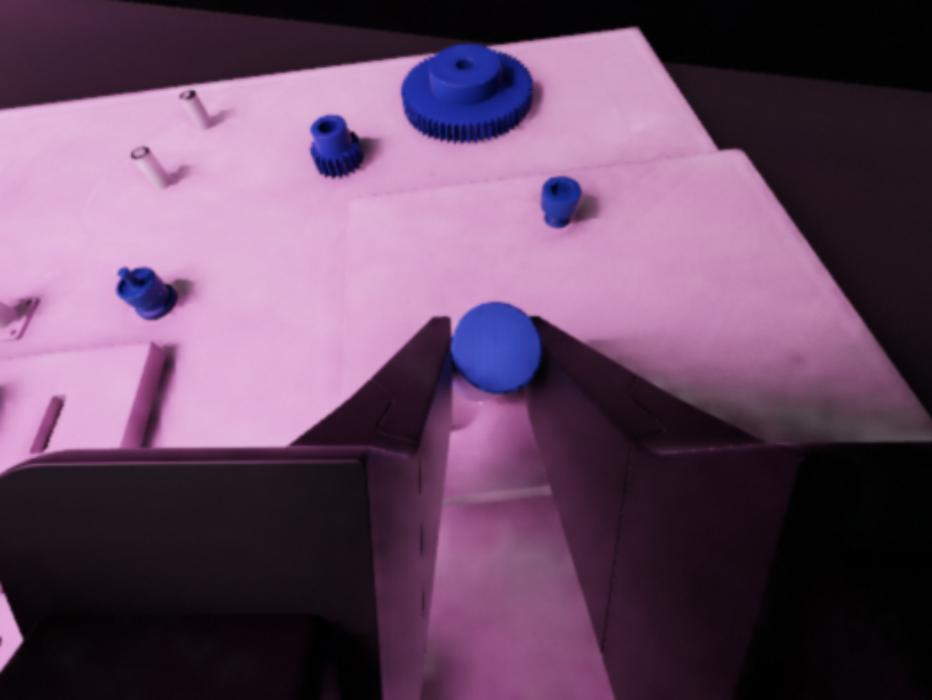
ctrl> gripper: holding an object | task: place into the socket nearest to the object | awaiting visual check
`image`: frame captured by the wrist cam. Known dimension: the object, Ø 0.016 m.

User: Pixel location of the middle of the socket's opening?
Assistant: (450, 398)

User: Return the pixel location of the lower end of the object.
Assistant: (477, 370)

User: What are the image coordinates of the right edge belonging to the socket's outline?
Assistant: (481, 394)

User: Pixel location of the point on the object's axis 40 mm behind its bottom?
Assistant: (492, 352)

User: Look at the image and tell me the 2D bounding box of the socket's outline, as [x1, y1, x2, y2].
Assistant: [419, 368, 481, 430]

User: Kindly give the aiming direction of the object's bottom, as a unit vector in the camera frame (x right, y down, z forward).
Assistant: [0.00, 0.35, 0.94]

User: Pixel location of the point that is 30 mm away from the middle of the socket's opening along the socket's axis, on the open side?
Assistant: (441, 354)

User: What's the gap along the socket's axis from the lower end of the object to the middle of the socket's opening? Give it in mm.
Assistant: 6 mm

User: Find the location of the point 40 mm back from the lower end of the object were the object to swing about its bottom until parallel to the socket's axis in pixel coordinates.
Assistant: (472, 296)

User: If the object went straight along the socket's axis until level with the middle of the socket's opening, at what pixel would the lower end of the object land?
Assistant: (477, 379)

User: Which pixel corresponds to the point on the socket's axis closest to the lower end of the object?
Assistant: (448, 390)

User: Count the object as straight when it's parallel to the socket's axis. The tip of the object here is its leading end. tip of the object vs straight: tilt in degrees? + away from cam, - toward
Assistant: +17°

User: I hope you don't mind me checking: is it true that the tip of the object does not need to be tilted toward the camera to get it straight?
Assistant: No

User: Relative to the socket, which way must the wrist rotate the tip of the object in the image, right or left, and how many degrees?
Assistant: Right, 3 degrees

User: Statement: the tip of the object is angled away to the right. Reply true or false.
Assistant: false

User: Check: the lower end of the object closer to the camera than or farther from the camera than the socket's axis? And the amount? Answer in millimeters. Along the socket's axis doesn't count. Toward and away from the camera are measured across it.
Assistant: Farther, 4 mm

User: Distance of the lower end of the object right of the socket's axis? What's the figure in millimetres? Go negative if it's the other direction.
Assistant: 8

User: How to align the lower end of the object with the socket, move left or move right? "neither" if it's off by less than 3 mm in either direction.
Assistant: Left

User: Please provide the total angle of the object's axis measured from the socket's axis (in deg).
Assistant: 17°
